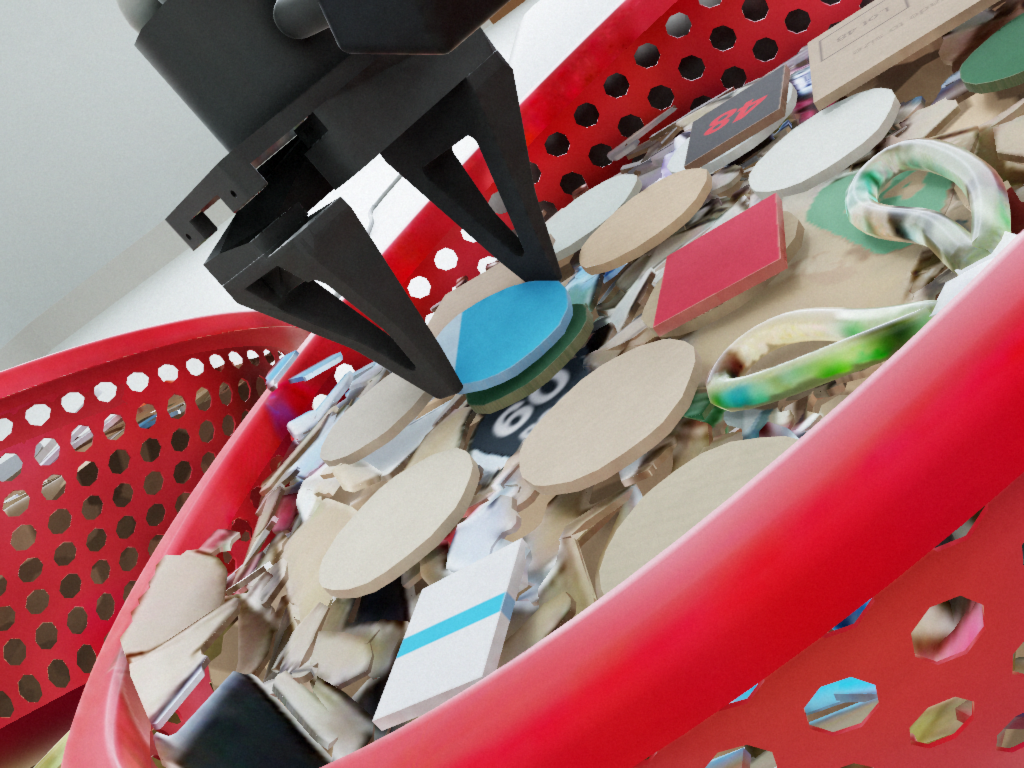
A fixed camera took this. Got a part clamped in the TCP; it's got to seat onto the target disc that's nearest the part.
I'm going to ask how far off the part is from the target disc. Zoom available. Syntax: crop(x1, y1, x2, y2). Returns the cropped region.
crop(400, 220, 670, 490)
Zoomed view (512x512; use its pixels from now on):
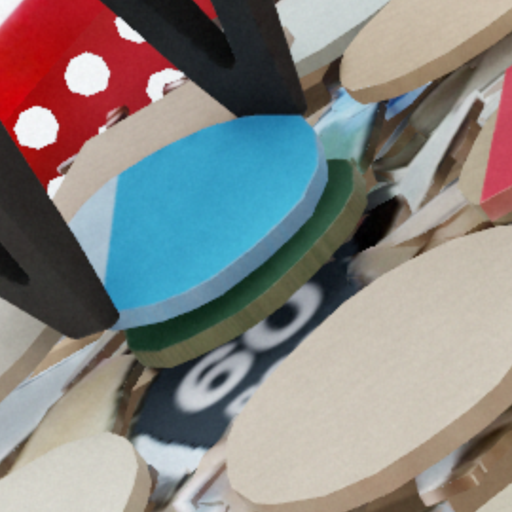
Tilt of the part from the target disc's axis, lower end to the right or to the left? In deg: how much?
7.2° left
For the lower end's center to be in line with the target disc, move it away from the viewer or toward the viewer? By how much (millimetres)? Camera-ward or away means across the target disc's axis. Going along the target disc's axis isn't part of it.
9.1 mm toward
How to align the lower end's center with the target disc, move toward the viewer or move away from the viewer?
Toward
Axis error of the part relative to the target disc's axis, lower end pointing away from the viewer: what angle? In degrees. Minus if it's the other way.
10.2
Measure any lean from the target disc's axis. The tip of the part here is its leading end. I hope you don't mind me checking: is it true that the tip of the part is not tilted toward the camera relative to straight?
Yes
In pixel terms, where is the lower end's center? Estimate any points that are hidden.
x=190, y=225
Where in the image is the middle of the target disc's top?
x=234, y=254
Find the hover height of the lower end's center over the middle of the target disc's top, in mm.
6.6
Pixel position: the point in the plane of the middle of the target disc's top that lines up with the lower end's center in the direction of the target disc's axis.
x=212, y=252
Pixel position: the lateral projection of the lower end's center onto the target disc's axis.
x=212, y=226
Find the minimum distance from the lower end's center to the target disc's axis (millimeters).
9.5
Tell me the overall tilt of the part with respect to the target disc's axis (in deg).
12.5
